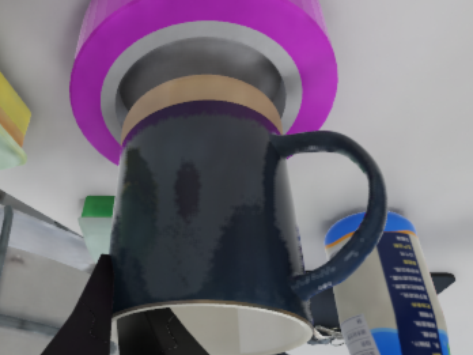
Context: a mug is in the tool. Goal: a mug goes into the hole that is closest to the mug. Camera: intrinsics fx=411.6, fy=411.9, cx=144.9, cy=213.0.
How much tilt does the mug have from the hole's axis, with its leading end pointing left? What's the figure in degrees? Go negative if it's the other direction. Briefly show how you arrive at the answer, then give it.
Leading end at [199, 131]
50 mm back along its center line: [201, 216]
If it were straight, that would be at [201, 216]
The difference has a component of 0.3 px right
At about 2.28 px/mm, that's 0.3 / 2.28 = 0.1 mm
Its back end leans asin(0.1 / 50) = 0° that way
Answer: 0

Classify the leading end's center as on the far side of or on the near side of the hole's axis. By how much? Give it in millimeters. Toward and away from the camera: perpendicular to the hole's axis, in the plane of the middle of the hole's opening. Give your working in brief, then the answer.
Leading end at [199, 131], hole at [198, 111]
Gap along the axis ≈ 5.0 mm
Pushed straight in, it lands at [199, 124]
Its miss has a component of 13.0 px to the far side
Scale that way ≈ 1.44 px/mm
Offset = 13.0 / 1.44 = 9.0 mm
Answer: 9.0 mm to the far side

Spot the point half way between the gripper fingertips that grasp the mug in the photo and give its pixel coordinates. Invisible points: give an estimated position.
[116, 261]

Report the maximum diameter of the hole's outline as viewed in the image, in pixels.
171

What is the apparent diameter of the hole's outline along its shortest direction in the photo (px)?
126

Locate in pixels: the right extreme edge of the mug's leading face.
[275, 128]

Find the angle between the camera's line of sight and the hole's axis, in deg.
44
